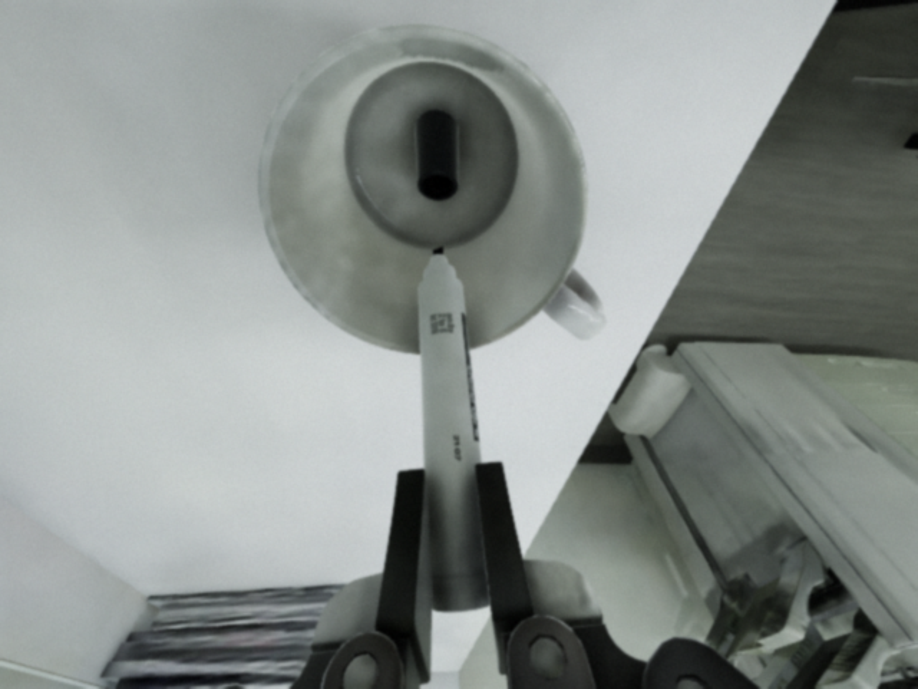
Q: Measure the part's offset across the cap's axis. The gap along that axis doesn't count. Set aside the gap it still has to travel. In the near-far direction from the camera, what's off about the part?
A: It's too far from the camera.

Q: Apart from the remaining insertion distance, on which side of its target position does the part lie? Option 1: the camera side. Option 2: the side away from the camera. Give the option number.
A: 2

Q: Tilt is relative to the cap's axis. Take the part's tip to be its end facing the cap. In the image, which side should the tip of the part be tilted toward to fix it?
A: Right

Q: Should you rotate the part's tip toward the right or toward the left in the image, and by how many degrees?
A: Toward the right, 3°

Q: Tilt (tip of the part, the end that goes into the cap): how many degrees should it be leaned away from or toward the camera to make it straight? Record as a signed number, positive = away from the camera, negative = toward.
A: -9°
